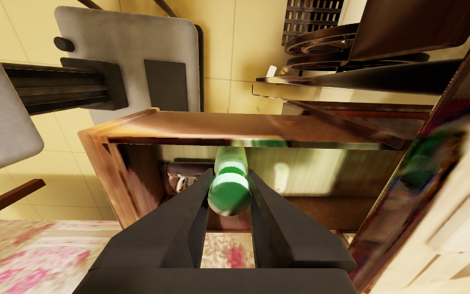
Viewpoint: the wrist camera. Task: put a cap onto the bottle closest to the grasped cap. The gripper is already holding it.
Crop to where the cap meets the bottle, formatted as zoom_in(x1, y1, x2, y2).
zoom_in(160, 140, 260, 240)
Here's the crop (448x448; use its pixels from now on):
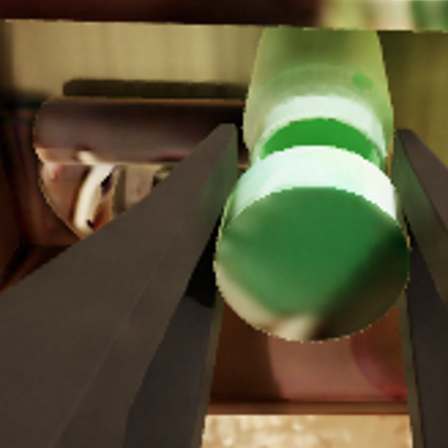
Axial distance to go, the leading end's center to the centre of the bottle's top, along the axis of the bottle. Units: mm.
10.2 mm
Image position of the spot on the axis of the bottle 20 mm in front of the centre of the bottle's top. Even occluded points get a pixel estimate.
(316, 257)
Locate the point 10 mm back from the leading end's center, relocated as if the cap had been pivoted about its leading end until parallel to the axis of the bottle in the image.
(312, 268)
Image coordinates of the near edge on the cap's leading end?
(315, 143)
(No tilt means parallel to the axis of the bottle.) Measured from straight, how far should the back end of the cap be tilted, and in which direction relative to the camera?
4.0°, away from the camera
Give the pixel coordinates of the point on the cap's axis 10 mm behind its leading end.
(313, 264)
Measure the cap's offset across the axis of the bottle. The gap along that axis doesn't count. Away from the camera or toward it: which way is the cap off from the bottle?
away
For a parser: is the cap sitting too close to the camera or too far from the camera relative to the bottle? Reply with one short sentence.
It is too far from the camera.
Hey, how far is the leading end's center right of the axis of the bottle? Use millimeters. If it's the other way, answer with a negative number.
-0.6
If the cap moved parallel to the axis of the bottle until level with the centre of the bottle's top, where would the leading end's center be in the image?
(314, 181)
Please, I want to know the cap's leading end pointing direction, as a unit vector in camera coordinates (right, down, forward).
[-0.03, -0.36, 0.93]
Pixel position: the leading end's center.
(313, 221)
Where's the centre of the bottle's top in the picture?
(317, 172)
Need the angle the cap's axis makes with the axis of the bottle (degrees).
4.0°
